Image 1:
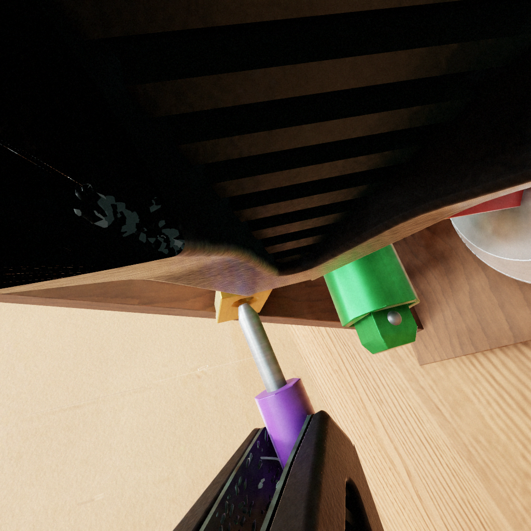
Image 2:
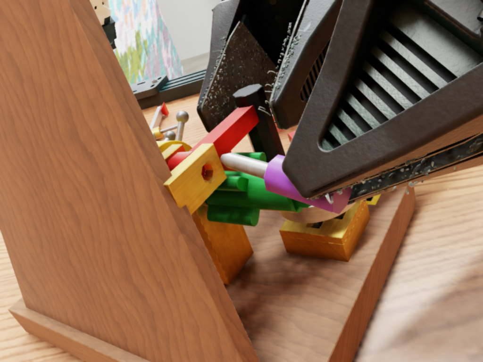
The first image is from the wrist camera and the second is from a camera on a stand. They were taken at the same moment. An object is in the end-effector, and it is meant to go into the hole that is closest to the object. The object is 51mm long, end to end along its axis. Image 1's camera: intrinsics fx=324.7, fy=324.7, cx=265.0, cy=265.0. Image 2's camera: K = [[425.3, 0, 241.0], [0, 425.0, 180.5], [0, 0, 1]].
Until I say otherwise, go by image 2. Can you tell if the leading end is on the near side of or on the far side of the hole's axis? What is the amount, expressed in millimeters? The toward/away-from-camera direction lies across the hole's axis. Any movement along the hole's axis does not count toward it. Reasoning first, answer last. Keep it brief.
Image 2: leading end at (222, 157), hole at (209, 172)
Image 1: leading end at (242, 304), hole at (244, 301)
Let g be the gap along the axis, d the offset away from image 2's camera, and s the offset downward in image 2
s ≈ -5.4 mm
In image 2 it looks 4.8 mm out along the axis: 0.76 g + 0.65 d + 0.01 s = 4.8
In image 1 it looks 0.6 mm out along the axis: 0.96 g - 0.2 d + 0.2 s = 0.6
Solving: g = 2.7 mm, d = 4.4 mm
Final answer: Far side, 4.4 mm

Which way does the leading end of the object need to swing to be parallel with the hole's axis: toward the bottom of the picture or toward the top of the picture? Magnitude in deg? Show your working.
Leading end at (222, 157)
50 mm back along its center line: (339, 193)
If it were straight, that would be at (346, 158)
The difference has a component of 34.8 px toward the bottom of the picture
At about 3.19 px/mm, that's 34.8 / 3.19 = 10.9 mm
Its back end leans asin(10.9 / 50) = 13° that way, so its leading end points toward the top of the picture
Final answer: Down, 13 degrees

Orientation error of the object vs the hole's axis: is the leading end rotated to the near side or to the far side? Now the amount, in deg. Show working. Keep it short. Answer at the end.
If it were straight, the object would be seen about 51° from end-on
It's seen about 50° from end-on
Its back end leans 51 - 50 = 1° to the near side, so its leading end points to the far side
Final answer: Far side, 1 degree
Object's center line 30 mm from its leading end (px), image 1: (284, 405)
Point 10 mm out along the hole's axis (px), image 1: (252, 332)
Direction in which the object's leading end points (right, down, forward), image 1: [-0.39, -0.90, 0.18]
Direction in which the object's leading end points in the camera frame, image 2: [-0.76, -0.25, 0.60]
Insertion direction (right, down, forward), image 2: [-0.80, -0.03, 0.59]
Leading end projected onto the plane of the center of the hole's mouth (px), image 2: (217, 157)
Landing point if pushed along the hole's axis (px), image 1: (240, 296)

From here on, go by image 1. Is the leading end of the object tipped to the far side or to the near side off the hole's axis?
Near side

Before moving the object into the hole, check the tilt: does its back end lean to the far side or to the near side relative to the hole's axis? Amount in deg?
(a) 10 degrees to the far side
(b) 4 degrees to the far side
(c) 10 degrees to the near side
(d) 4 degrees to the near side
a
